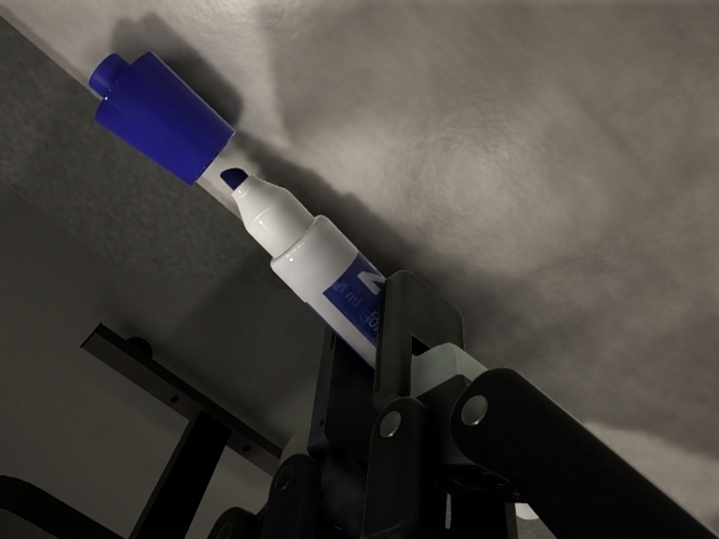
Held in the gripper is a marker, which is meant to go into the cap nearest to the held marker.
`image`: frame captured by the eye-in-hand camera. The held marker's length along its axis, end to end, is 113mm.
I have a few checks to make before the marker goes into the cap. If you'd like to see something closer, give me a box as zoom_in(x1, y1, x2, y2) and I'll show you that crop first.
zoom_in(160, 70, 380, 290)
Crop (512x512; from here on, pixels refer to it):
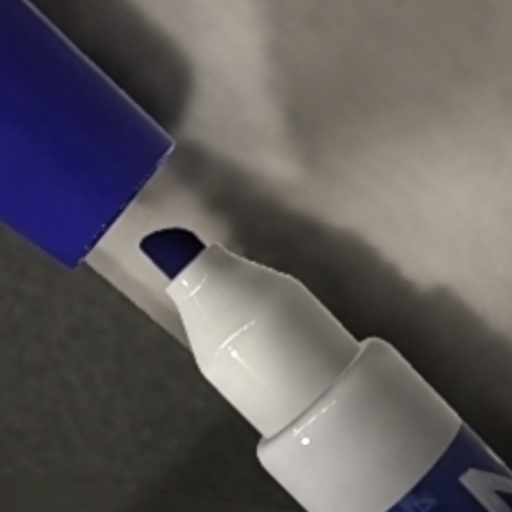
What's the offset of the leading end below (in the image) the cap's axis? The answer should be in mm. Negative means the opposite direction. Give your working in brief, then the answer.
Leading end at [148, 233], cap at [124, 206]
Gap along the axis ≈ 3.2 mm
Pushed straight in, it lands at [121, 211]
Its miss has a component of 6.2 px down in the image
Scale that way ≈ 10.66 px/mm
Offset = 6.2 / 10.66 = 0.6 mm
Final answer: 0.6
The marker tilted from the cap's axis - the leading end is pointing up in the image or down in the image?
up
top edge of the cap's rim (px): [170, 150]
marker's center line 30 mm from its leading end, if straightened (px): [390, 428]
